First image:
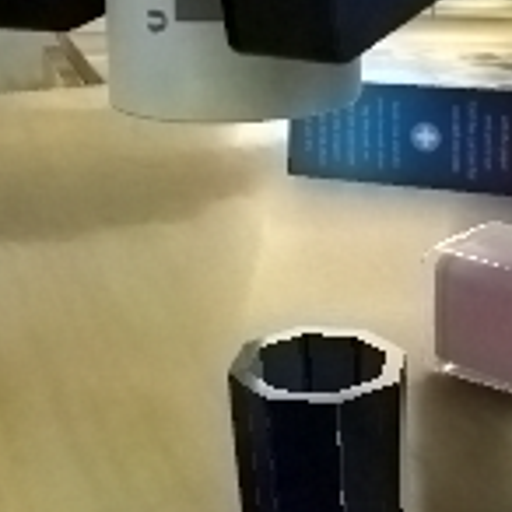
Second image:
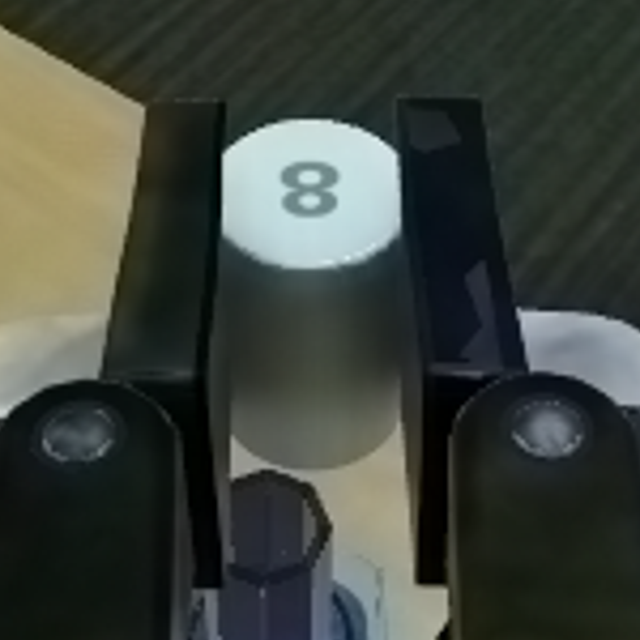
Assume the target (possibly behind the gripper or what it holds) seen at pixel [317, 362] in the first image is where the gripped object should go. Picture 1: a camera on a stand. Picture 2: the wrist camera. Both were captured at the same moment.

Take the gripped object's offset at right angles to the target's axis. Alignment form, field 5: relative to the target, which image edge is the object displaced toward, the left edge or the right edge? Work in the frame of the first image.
Left edge
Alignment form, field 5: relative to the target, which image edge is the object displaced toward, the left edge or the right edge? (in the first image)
Left edge
